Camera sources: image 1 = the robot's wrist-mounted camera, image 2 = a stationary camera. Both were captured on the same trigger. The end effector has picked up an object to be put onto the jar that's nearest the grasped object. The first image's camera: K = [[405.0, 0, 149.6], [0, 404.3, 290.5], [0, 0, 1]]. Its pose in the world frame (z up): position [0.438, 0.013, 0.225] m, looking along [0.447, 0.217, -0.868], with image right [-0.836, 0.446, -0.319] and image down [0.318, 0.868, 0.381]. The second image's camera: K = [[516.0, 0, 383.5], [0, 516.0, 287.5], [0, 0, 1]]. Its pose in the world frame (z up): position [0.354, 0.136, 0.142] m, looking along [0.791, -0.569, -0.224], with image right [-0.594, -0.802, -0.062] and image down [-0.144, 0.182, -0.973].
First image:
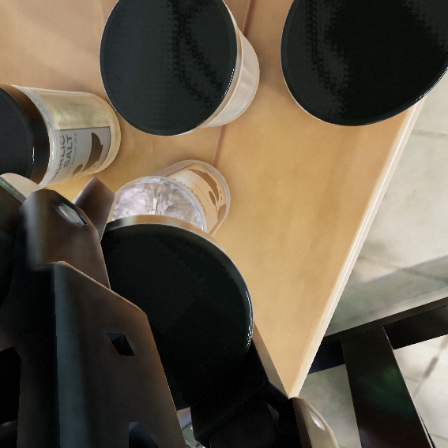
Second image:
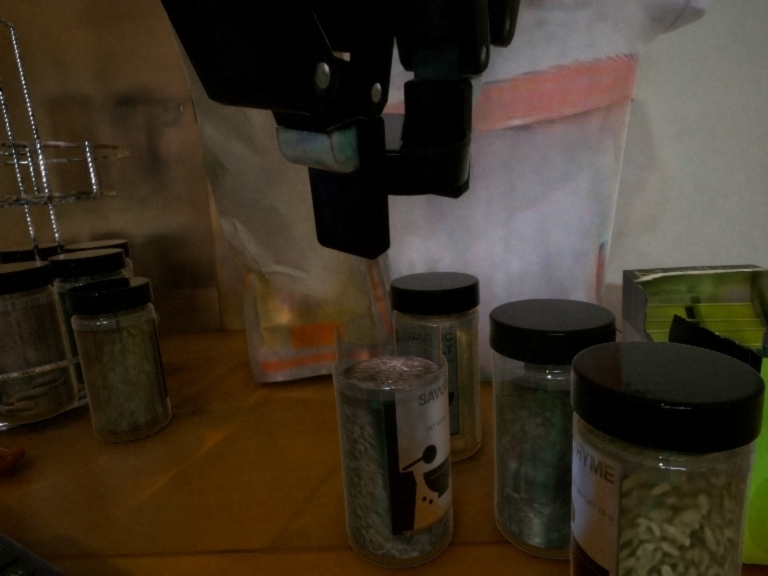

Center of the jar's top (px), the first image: [151, 232]
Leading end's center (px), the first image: [148, 307]
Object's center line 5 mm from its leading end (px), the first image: [148, 316]
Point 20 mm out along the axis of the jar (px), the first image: [134, 246]
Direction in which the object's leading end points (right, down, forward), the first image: [-0.01, -0.35, 0.94]
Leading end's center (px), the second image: [393, 169]
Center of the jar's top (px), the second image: [389, 361]
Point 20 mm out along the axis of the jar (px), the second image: [386, 310]
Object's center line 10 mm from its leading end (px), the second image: [395, 136]
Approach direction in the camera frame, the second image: [0.06, 0.97, 0.22]
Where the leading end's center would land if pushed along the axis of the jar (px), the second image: [405, 384]
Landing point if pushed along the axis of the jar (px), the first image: [206, 232]
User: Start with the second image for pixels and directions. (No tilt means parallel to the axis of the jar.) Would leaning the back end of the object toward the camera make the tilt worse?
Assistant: Yes
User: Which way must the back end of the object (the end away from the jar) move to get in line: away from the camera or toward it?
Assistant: Away from the camera
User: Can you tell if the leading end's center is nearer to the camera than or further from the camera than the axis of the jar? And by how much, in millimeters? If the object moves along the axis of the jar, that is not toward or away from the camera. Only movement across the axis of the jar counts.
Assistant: Nearer, 22.5 mm
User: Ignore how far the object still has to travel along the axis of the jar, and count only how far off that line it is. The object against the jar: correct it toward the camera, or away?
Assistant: away
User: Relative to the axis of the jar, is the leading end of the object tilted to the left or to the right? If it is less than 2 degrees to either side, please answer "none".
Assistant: Left
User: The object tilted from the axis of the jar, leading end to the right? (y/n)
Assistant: No
